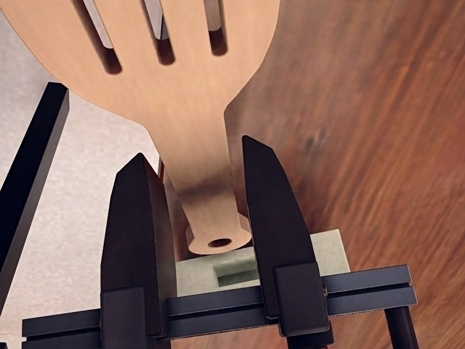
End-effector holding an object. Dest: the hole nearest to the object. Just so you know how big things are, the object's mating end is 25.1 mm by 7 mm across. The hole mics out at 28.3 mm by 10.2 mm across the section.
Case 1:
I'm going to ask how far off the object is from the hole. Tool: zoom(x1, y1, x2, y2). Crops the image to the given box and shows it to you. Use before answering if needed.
zoom(140, 120, 340, 320)
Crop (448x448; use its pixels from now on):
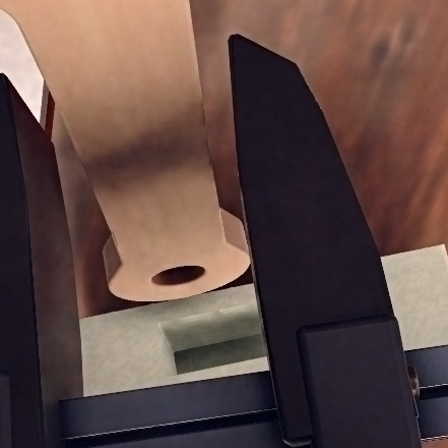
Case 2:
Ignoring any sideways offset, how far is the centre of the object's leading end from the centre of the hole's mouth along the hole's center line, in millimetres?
Can't tell exactly when looking along the axis: roughly 0 to 13 mm. A side view would help.
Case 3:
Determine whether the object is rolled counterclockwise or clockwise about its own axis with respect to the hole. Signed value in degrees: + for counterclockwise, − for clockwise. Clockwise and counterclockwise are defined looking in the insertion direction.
0
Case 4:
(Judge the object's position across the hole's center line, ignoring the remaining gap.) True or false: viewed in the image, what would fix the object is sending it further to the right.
True
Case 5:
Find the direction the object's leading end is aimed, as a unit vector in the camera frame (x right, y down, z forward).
[0.07, 0.45, 0.89]
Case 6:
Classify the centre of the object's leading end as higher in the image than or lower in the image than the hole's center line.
Higher
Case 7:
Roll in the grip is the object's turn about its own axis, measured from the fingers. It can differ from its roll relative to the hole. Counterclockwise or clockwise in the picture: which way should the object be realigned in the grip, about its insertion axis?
clockwise
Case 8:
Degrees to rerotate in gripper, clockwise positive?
+4°
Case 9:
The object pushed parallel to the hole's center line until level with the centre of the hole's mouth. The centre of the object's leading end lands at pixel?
(185, 285)
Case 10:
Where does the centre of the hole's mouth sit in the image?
(235, 334)
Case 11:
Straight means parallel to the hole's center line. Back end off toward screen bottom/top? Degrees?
Toward screen top, 6°
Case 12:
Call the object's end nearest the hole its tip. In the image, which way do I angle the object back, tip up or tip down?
Tip up
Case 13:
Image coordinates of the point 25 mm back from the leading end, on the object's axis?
(169, 232)
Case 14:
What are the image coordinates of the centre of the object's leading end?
(183, 279)
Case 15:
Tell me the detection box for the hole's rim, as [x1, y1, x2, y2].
[156, 292, 315, 377]
